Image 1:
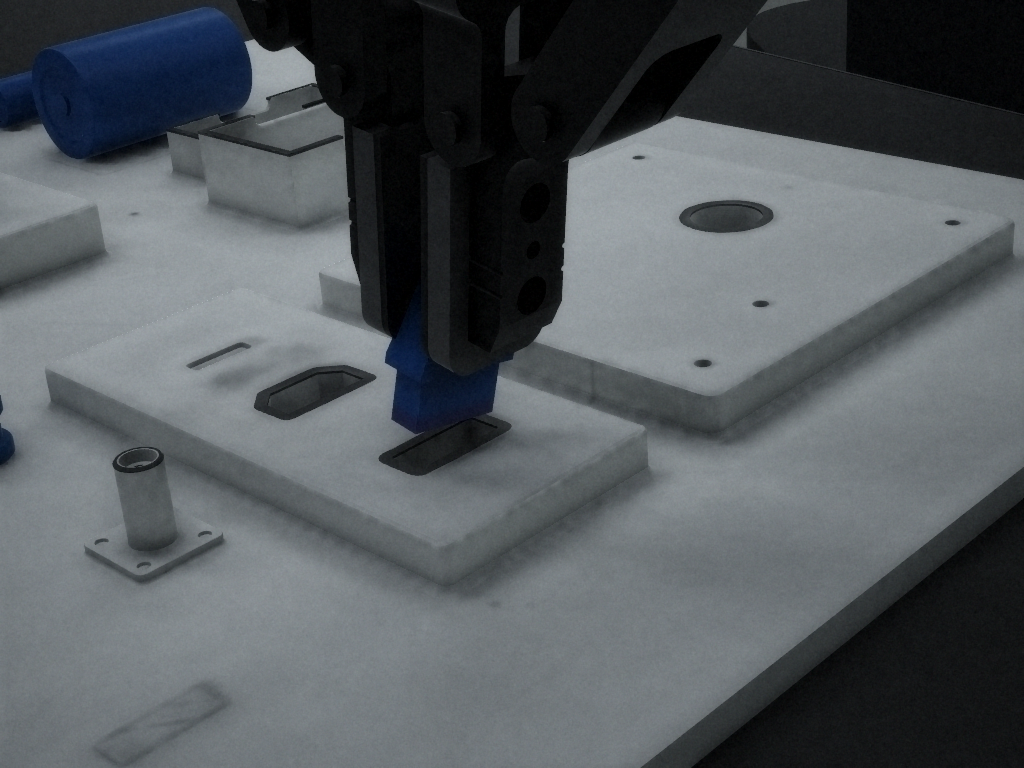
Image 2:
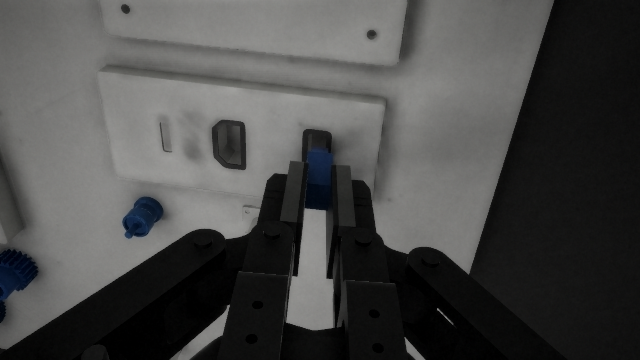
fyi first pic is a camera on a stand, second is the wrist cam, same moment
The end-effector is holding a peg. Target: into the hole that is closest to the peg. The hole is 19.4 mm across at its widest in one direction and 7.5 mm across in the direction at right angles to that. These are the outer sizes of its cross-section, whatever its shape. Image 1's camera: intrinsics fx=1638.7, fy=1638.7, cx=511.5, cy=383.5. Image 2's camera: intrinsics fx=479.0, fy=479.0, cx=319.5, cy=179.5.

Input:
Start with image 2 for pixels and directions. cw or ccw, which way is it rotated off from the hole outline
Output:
cw
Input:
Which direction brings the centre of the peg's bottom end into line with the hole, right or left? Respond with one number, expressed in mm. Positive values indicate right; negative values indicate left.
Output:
-2.2
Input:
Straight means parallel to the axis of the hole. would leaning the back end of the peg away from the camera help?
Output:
yes
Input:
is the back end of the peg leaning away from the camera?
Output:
no
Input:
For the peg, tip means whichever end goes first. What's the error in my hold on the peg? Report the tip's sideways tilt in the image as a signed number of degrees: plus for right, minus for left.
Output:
-6°
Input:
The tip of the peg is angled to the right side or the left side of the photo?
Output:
It is angled to the left side.
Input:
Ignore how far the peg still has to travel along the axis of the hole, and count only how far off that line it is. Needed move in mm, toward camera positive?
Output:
1.3 mm
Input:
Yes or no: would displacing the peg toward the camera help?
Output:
Yes
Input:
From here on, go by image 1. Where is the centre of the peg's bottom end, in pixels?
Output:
[442, 415]
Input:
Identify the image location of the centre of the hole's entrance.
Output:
[445, 442]
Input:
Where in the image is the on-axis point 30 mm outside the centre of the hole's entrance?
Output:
[429, 282]
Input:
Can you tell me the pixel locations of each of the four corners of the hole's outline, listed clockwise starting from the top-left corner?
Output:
[390, 457], [469, 416], [499, 427], [420, 469]
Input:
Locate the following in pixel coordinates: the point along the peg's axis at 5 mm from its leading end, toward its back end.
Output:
[446, 389]
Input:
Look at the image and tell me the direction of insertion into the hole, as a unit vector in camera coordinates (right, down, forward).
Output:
[0.07, 0.90, 0.43]
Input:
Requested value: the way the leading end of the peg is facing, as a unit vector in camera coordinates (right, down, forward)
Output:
[-0.14, 0.90, 0.41]
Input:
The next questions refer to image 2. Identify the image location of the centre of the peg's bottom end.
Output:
[317, 168]
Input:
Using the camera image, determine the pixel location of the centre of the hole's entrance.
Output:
[316, 156]
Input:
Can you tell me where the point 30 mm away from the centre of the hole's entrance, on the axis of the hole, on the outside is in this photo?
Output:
[302, 196]
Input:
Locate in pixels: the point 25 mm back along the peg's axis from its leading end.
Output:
[317, 195]
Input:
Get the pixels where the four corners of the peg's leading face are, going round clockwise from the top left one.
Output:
[311, 146], [328, 147], [323, 189], [307, 188]
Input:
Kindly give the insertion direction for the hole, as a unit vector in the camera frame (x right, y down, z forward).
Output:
[0.15, -0.53, 0.84]
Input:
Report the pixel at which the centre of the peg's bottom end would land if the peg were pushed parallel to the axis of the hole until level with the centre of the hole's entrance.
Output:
[320, 160]
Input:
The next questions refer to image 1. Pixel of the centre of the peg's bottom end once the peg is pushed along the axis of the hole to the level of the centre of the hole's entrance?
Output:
[445, 448]
